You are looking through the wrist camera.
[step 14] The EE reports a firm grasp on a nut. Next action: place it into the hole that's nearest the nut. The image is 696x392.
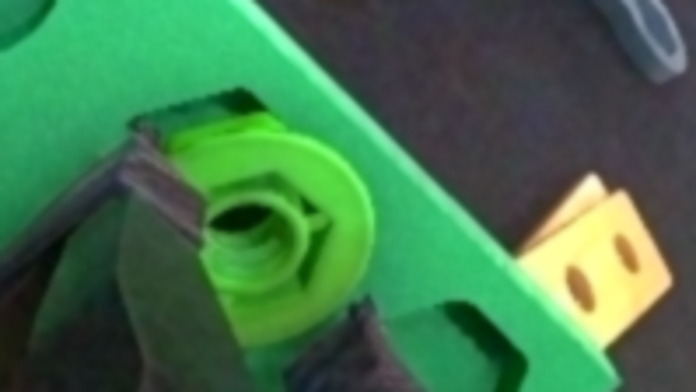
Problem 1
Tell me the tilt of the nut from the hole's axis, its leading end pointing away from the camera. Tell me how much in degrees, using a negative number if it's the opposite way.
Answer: -7

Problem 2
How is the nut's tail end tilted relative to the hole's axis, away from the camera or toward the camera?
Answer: away

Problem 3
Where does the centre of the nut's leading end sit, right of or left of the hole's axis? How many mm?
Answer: right, 3.3 mm

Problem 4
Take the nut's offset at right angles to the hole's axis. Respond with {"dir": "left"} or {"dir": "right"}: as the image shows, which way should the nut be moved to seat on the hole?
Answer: {"dir": "left"}

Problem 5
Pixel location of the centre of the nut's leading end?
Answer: (234, 193)

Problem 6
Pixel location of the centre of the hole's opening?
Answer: (209, 191)

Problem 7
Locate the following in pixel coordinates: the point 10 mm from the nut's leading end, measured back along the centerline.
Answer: (244, 235)

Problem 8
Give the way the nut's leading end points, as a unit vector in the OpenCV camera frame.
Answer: [-0.17, -0.40, 0.90]

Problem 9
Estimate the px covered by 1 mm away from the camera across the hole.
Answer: 6.4

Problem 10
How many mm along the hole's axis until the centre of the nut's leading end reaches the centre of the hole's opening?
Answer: 2.1 mm

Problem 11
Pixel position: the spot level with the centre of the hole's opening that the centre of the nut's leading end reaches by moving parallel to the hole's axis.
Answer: (233, 187)

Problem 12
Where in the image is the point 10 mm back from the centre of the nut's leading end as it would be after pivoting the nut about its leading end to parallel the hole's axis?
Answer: (243, 227)

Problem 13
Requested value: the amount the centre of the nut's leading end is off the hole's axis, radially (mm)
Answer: 3.3 mm
